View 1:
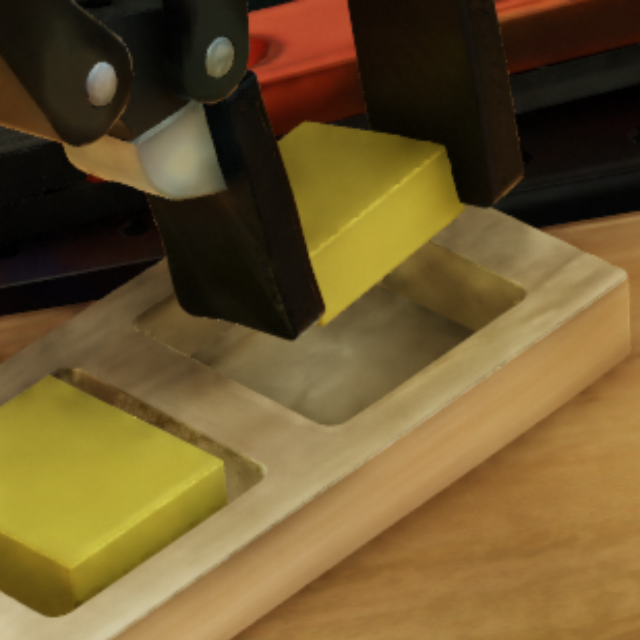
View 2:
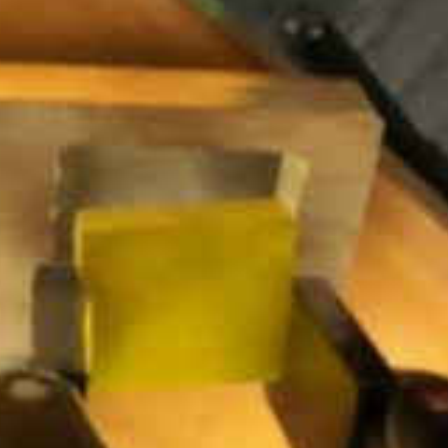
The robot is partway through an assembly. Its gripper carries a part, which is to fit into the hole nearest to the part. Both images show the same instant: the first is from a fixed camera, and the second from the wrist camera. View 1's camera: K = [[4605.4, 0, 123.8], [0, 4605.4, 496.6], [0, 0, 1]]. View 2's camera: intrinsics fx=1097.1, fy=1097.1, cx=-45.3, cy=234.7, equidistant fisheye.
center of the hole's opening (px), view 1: [330, 309]
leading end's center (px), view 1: [323, 255]
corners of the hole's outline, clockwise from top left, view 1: [126, 325], [327, 196], [535, 292], [333, 430]
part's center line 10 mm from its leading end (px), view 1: [305, 190]
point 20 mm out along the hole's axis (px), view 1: [319, 184]
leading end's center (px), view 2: [177, 282]
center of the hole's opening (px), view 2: [171, 253]
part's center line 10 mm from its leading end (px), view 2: [187, 308]
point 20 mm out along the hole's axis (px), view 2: [191, 326]
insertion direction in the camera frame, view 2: [0.02, -0.52, 0.85]
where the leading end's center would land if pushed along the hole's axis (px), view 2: [169, 252]
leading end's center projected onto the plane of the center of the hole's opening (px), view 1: [327, 309]
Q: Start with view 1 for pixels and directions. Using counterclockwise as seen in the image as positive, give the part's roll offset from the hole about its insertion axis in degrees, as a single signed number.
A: 6
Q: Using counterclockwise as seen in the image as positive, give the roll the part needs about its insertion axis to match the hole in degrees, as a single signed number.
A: -6
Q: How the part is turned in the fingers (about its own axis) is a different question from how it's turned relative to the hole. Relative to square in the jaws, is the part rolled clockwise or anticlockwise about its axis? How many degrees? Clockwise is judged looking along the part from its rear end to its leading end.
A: anticlockwise, 7 deg
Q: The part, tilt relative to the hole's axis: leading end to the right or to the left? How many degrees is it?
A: right, 9 deg
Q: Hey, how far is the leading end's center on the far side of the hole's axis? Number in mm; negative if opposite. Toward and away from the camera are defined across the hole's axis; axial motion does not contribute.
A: 0
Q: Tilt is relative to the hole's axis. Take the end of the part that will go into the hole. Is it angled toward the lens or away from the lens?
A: Toward the lens
